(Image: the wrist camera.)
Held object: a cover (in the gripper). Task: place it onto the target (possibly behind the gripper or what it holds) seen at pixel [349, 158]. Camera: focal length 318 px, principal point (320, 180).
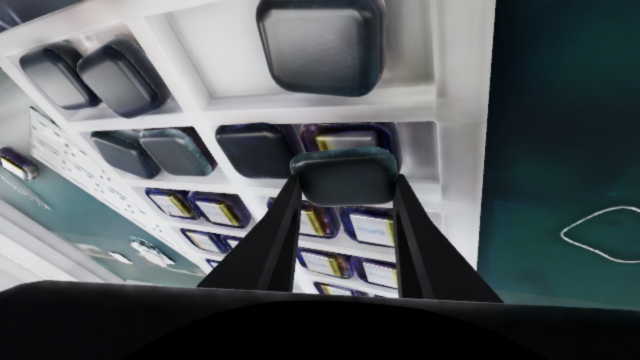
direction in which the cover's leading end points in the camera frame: [0.13, -0.79, 0.60]
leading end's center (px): (345, 178)
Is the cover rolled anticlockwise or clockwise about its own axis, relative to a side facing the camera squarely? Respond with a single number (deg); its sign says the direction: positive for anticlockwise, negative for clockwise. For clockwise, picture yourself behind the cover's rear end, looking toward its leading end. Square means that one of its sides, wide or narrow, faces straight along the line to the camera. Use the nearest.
16
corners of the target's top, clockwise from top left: (313, 137), (373, 135), (383, 179), (329, 177)
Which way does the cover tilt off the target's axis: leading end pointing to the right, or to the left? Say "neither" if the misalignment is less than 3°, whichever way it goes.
left
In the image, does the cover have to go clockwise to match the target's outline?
No.
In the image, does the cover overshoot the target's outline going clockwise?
Yes.
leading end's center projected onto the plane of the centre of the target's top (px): (353, 159)
